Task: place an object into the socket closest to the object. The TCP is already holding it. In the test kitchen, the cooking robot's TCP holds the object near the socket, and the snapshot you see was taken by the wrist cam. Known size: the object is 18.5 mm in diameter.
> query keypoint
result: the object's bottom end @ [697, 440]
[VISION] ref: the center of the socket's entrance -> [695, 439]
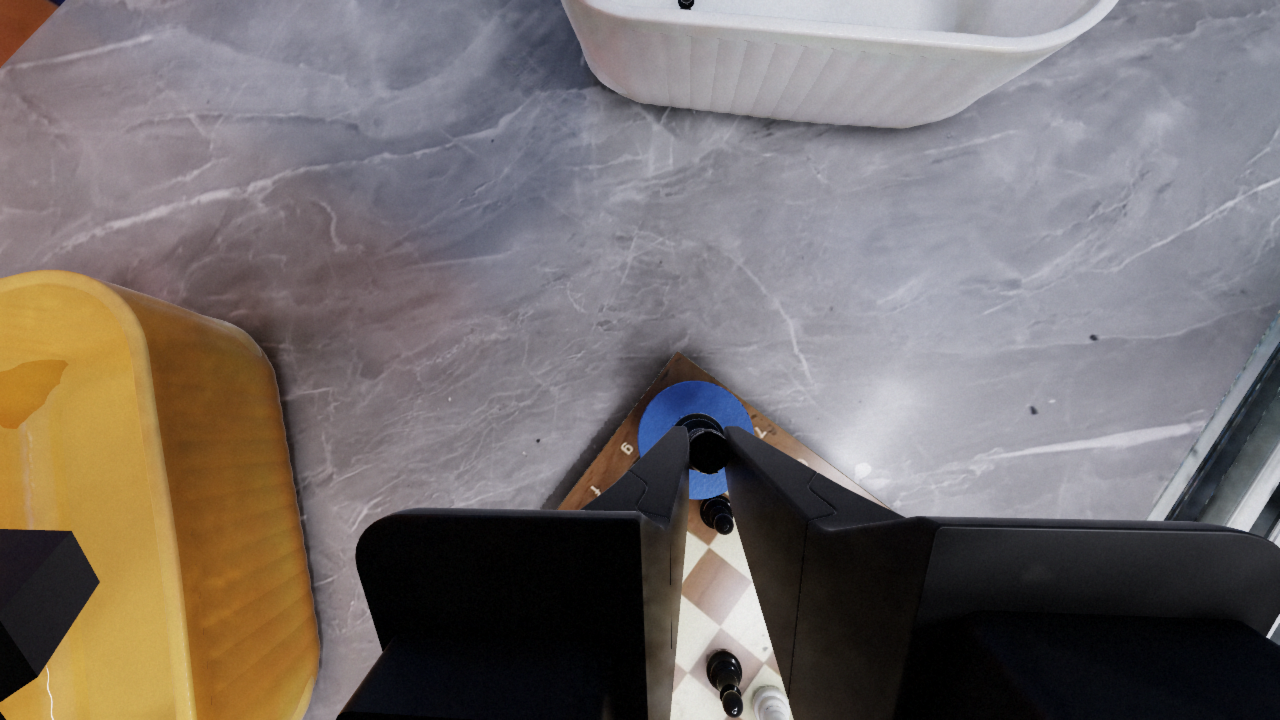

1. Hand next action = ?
Shift the object 2.3 mm right and 1.9 mm toward the bottom of the picture. Then push it straight in.
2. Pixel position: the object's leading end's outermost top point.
[696, 412]
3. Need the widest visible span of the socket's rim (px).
55 px
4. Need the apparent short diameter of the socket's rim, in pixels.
54 px
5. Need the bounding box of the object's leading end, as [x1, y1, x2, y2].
[669, 412, 725, 469]
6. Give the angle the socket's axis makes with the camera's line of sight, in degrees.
8°
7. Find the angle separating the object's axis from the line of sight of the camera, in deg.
9°
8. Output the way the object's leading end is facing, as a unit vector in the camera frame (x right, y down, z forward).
[0.04, 0.11, 0.99]
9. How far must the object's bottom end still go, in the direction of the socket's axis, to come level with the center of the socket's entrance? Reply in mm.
Unclear when looking along the axis: about 21 to 37 mm. A look from the side would settle it.
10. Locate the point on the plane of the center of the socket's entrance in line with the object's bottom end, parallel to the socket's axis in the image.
[689, 434]
